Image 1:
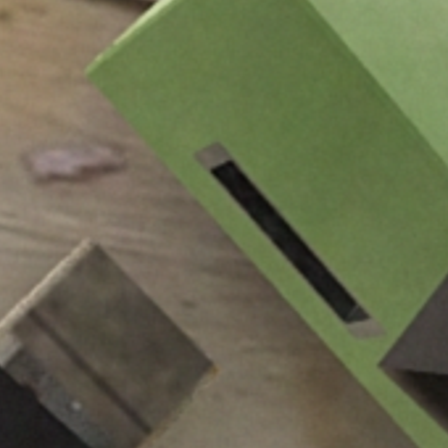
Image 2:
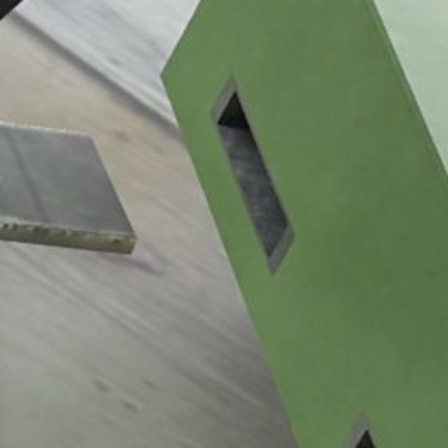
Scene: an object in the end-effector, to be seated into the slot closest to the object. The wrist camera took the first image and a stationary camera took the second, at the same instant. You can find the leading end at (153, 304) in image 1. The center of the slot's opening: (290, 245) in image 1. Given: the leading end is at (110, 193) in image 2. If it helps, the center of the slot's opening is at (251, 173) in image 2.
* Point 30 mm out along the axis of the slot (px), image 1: (156, 400)
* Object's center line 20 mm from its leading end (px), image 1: (57, 403)
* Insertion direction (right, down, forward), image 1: [0.64, -0.61, 0.47]
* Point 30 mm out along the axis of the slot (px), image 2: (67, 138)
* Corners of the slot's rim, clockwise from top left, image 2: (235, 89), (288, 225), (268, 260), (216, 123)
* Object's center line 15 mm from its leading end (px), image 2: (15, 182)
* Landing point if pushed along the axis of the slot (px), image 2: (206, 211)
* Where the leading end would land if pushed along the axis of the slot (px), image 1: (220, 230)
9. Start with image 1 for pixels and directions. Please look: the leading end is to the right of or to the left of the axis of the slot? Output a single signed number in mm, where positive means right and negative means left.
-9
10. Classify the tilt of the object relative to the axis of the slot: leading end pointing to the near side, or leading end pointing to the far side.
Near side
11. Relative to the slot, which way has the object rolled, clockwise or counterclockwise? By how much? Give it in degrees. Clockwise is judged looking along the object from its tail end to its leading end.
Counterclockwise, 5.7 degrees
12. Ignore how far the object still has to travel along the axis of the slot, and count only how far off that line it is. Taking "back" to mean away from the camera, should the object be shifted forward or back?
forward
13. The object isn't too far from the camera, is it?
Yes, it is.
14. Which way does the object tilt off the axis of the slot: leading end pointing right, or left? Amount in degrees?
Right, 1.3 degrees
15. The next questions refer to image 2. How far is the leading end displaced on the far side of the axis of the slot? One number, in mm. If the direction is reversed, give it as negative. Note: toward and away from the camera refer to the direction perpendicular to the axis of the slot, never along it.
12
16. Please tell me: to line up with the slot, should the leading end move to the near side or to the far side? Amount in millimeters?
Near side, 12 mm
